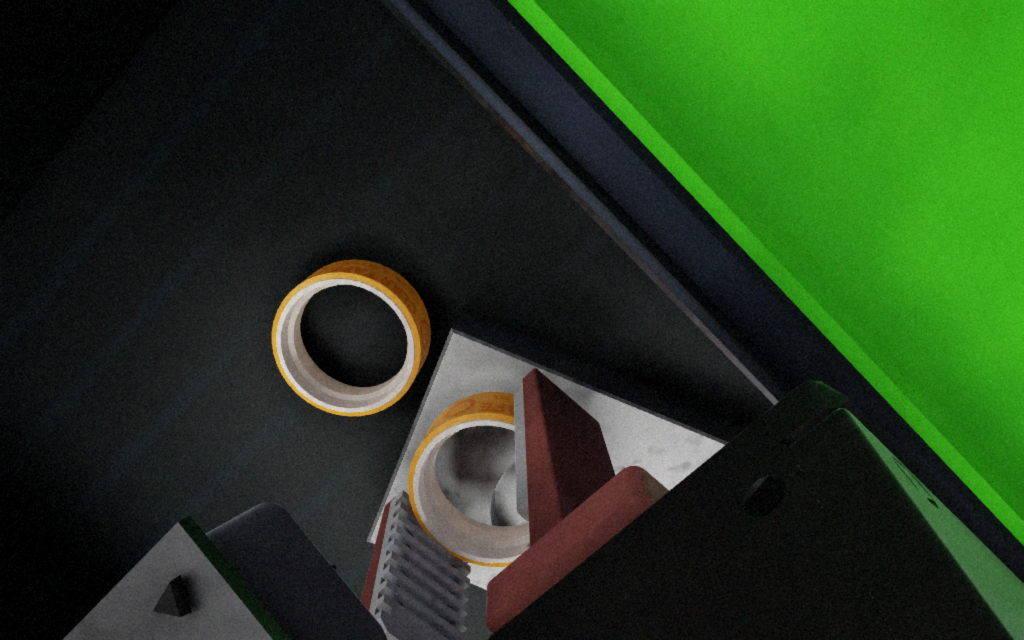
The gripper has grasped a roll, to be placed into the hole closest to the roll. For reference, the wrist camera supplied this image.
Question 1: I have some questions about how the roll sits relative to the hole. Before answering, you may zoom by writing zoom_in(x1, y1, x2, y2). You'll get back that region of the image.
zoom_in(320, 170, 790, 640)
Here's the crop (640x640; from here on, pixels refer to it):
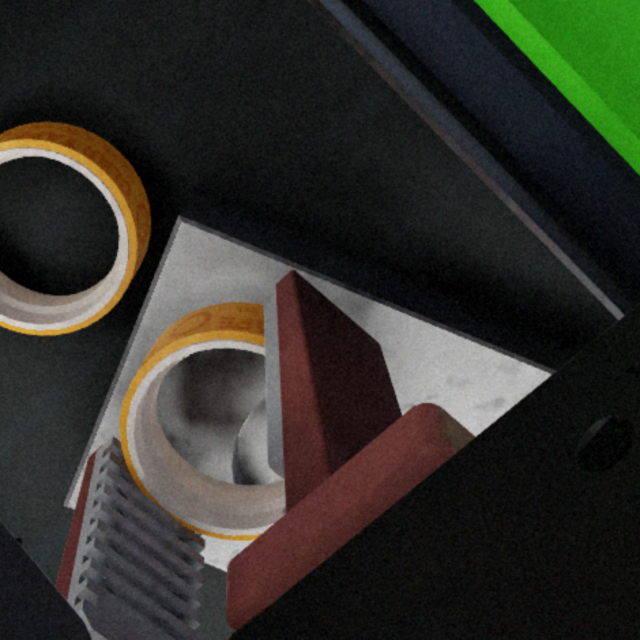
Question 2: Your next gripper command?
Tilt the roll's rear end 2 degrees to the right, pivoting on its leading end. Move the roll 16.8 mm to the right and 13.1 mm further from the camera. Then slide it straight in.
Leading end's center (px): (244, 401)
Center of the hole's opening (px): (338, 471)
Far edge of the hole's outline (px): (322, 562)
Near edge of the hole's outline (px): (355, 375)
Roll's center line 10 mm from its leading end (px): (234, 429)
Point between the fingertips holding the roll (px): (231, 406)
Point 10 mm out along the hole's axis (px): (335, 504)
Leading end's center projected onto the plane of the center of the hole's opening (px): (248, 384)
